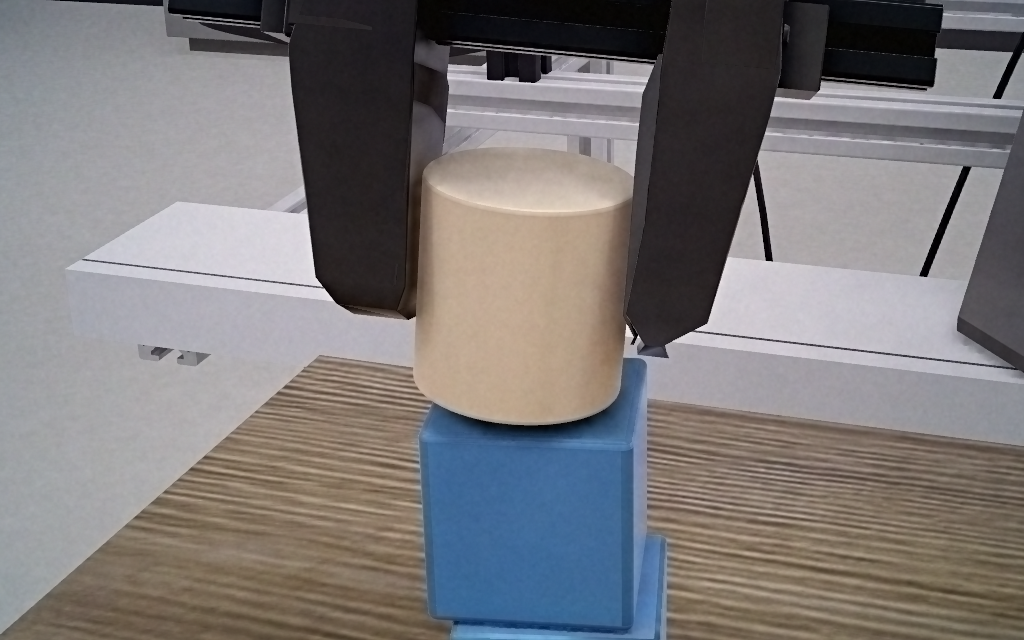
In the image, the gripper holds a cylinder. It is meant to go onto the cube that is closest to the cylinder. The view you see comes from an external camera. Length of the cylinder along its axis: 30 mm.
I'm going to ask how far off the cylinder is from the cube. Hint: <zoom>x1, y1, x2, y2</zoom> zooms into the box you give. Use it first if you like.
<zoom>270, 140, 760, 630</zoom>
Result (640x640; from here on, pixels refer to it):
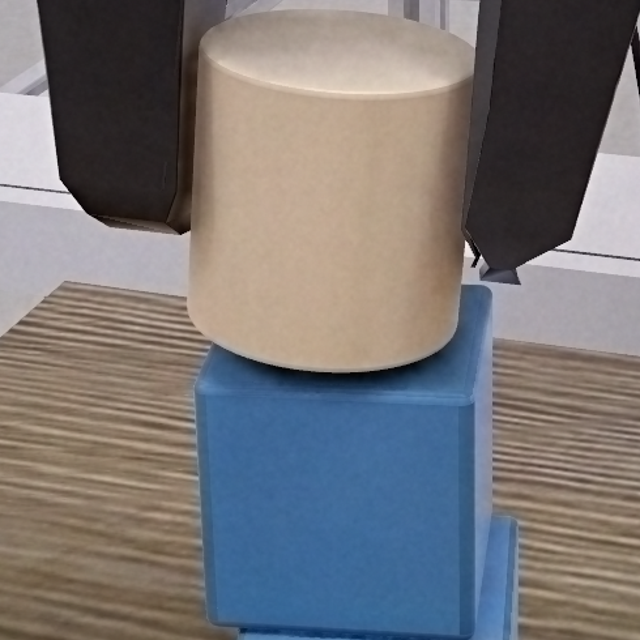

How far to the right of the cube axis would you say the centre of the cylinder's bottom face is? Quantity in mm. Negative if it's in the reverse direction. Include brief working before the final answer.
Lower end at [322, 315], cube at [348, 330]
Gap along the axis ≈ 3.0 mm
Pushed straight on, it lands at [322, 341]
Its miss has a component of 26.1 px to the left
Scale that way ≈ 9.3 px/mm
Offset = 26.1 / 9.3 = 2.8 mm
Answer: -2.8

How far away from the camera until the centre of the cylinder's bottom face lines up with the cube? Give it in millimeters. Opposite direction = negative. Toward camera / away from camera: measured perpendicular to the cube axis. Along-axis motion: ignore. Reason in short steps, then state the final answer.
Lower end at [322, 315], cube at [348, 330]
Gap along the axis ≈ 3.0 mm
Pushed straight on, it lands at [322, 341]
Its miss has a component of 10.1 px nearer to the camera
Scale that way ≈ 4.0 px/mm
Offset = 10.1 / 4.0 = 2.5 mm
Answer: +2.5

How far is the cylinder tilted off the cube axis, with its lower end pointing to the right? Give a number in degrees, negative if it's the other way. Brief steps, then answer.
Lower end at [322, 315]
20 mm back along its center line: [334, 138]
If it were straight, that would be at [316, 139]
The difference has a component of 18.2 px to the right
At about 9.71 px/mm, that's 18.2 / 9.71 = 1.9 mm
Its rear end leans asin(1.9 / 20) = 5° that way, so its lower end points to the left
Answer: -5
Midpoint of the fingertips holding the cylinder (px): [323, 245]
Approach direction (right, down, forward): [0.03, 0.92, 0.39]
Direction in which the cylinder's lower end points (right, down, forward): [-0.06, 0.93, 0.37]
